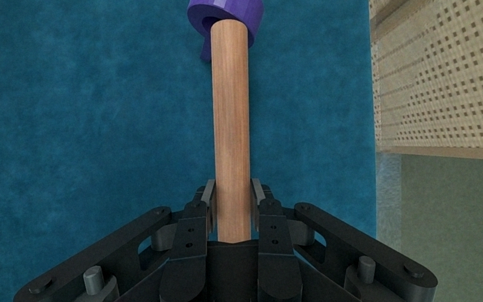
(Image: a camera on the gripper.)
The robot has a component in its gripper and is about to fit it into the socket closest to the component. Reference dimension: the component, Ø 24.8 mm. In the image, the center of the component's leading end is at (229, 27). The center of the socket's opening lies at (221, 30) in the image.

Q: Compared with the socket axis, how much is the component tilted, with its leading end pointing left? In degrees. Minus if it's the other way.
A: 20

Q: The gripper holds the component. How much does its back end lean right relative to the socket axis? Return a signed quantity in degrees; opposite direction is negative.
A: 20

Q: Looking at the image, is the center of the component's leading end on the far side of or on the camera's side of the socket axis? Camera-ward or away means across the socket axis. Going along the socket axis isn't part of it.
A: camera's side

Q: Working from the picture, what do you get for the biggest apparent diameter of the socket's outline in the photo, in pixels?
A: 42

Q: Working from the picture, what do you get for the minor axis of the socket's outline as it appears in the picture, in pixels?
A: 19

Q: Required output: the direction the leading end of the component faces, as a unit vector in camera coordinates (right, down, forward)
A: [-0.02, -0.99, -0.10]

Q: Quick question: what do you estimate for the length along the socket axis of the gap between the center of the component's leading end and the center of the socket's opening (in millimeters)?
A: 5

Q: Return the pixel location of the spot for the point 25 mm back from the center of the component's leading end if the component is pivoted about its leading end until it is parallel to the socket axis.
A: (217, 63)
